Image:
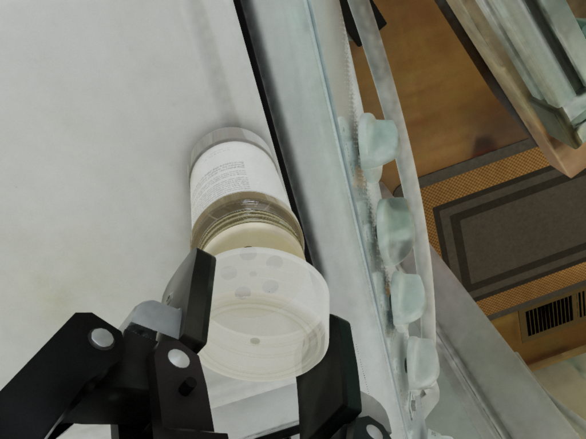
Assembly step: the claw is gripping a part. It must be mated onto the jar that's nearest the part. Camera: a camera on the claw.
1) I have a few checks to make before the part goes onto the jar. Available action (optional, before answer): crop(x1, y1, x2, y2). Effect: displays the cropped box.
crop(130, 130, 390, 390)
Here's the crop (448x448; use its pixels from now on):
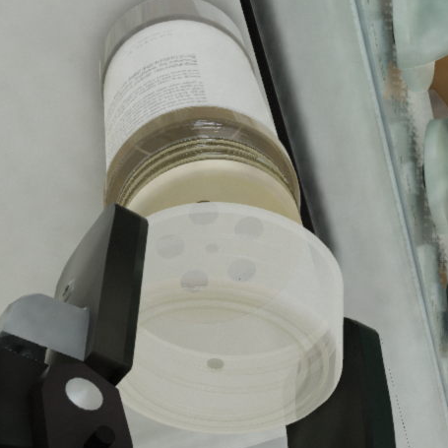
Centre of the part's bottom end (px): [224, 285]
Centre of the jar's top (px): [211, 249]
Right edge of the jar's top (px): [304, 229]
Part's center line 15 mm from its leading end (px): [216, 351]
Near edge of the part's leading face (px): [199, 201]
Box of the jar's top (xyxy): [116, 165, 304, 326]
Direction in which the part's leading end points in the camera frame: [0.05, -0.67, 0.74]
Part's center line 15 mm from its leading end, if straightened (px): [234, 334]
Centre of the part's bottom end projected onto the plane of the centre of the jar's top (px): [210, 217]
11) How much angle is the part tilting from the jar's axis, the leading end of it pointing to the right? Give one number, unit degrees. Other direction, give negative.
14
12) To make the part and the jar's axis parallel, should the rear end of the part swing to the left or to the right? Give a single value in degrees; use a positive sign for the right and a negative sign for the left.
14
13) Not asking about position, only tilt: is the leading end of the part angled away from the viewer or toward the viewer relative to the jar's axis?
Toward
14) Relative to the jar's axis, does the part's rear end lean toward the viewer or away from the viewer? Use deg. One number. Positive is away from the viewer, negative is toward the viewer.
14
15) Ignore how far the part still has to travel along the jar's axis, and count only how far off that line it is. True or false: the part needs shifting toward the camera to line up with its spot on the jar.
False
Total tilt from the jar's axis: 20 deg
